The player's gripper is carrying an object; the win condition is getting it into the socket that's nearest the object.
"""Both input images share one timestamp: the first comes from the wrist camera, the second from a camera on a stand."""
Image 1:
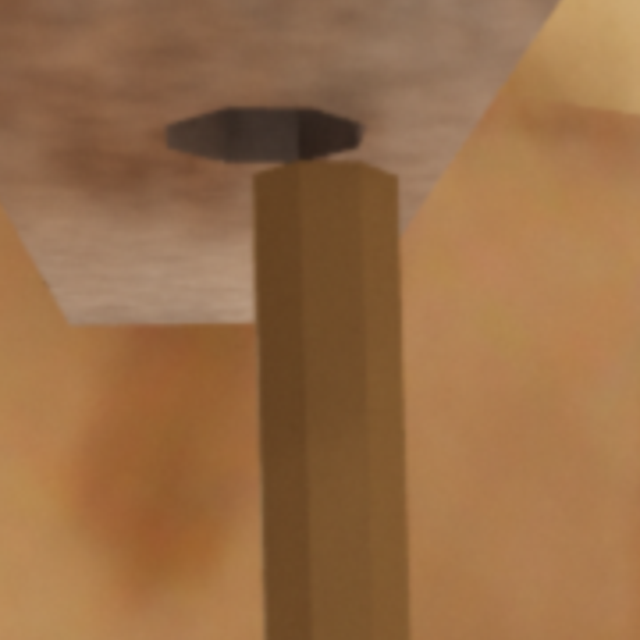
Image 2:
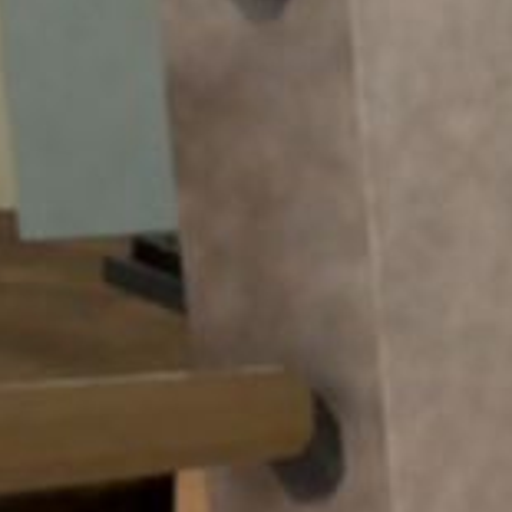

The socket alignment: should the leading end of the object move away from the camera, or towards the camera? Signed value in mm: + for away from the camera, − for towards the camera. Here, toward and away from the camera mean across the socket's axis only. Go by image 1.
4.1
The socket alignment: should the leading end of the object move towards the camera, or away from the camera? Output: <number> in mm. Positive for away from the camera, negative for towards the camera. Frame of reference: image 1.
4.1
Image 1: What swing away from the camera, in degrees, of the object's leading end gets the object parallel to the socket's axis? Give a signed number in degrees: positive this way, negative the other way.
-4
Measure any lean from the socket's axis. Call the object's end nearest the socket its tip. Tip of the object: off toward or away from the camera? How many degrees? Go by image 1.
Away, 4°
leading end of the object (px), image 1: [323, 184]
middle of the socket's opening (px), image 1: [265, 137]
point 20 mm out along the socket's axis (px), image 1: [277, 460]
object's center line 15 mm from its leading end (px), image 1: [330, 435]
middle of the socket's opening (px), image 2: [304, 446]
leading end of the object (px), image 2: [286, 411]
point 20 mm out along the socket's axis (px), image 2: [117, 484]
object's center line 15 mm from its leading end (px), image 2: [140, 425]
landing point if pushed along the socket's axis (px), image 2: [319, 405]
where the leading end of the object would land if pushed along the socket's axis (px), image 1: [320, 117]
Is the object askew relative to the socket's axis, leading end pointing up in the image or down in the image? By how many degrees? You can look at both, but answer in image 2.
down, 4°
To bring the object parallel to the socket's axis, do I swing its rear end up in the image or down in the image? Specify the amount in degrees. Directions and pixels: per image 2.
down, 4°
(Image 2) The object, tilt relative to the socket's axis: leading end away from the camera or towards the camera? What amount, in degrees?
0°
